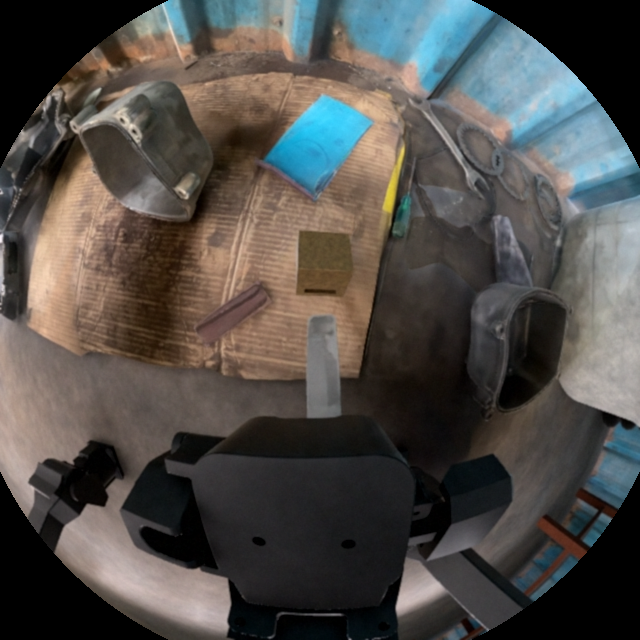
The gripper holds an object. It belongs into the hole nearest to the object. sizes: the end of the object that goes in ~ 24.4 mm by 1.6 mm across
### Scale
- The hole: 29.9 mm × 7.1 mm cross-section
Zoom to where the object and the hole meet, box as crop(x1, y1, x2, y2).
crop(250, 280, 430, 460)
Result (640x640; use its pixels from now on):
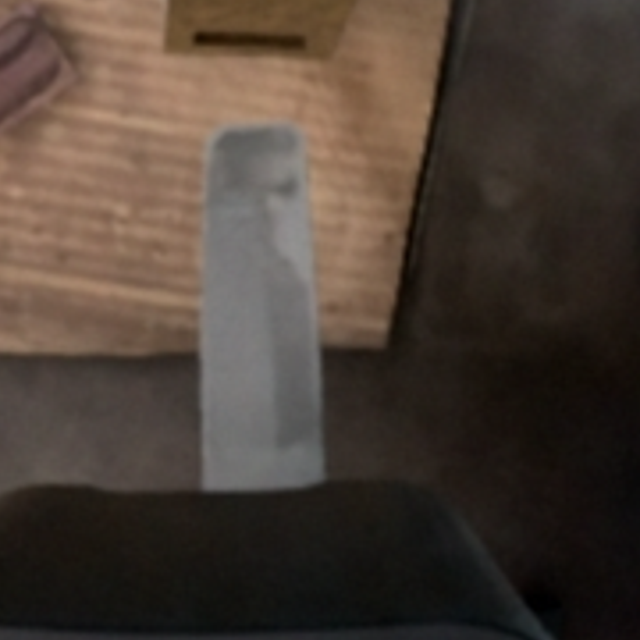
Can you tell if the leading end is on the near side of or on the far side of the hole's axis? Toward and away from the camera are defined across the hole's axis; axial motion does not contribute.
Near side
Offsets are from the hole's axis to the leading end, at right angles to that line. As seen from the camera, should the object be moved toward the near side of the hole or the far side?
far
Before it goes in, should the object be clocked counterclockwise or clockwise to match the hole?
clockwise
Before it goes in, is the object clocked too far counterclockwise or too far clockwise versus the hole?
counterclockwise
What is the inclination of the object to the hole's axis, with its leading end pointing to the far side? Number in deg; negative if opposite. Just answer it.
-4
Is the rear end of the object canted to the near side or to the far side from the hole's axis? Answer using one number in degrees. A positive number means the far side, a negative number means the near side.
4
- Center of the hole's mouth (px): (251, 40)
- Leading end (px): (255, 123)
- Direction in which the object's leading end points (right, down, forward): [-0.02, -0.94, 0.33]
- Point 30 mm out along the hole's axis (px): (255, 148)
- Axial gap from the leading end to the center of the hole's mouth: 27.8 mm
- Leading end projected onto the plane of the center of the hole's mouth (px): (251, 20)
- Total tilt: 4 degrees
